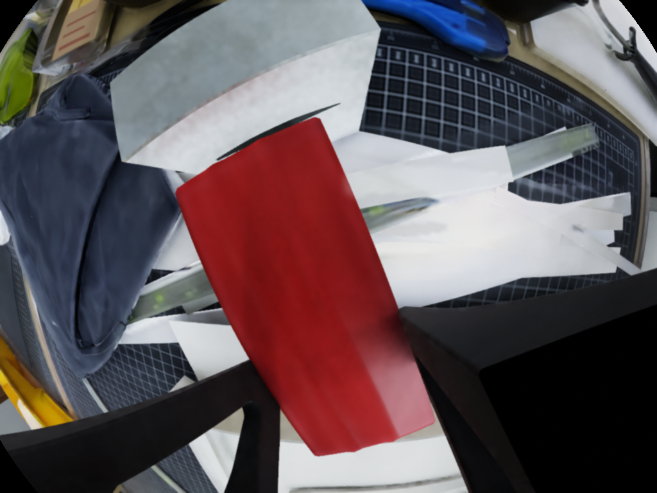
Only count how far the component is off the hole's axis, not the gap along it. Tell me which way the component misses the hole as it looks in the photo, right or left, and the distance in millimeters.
Left, 11.6 millimeters
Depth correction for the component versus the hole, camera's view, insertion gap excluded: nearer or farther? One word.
farther
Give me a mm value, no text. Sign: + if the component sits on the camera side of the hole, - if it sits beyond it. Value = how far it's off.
15.2
